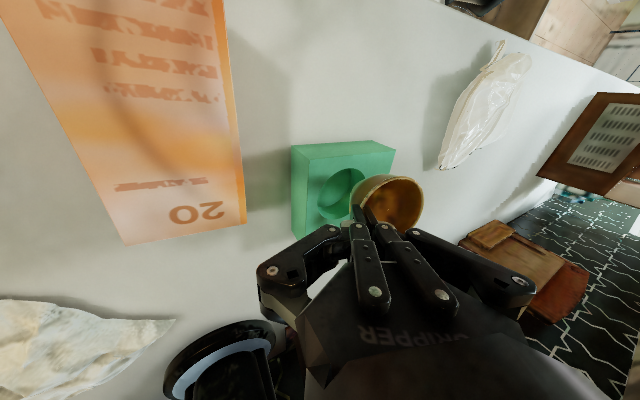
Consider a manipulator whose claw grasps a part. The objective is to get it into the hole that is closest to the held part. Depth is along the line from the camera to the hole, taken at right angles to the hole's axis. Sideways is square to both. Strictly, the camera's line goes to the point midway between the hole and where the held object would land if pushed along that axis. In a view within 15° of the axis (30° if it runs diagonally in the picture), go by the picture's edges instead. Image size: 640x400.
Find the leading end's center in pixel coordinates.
(363, 194)
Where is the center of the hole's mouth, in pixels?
(343, 195)
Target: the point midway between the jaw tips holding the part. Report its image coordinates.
(358, 213)
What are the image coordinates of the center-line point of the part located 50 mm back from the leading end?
(391, 213)
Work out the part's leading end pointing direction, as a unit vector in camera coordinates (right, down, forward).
[-0.32, -0.39, 0.86]
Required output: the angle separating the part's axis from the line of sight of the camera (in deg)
39°
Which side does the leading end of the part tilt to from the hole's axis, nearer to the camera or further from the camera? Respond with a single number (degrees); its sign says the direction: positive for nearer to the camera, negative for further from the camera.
-13
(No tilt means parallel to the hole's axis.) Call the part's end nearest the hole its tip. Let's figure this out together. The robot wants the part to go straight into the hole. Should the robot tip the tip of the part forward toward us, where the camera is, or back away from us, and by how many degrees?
Forward toward us, 13 degrees.
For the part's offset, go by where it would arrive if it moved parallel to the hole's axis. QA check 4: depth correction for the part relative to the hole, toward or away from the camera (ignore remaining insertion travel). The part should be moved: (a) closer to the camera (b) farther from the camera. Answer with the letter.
a
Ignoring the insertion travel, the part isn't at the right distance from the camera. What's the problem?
It's too far from the camera.
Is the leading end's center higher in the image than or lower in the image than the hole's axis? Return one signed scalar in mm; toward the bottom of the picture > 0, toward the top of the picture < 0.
-16.0
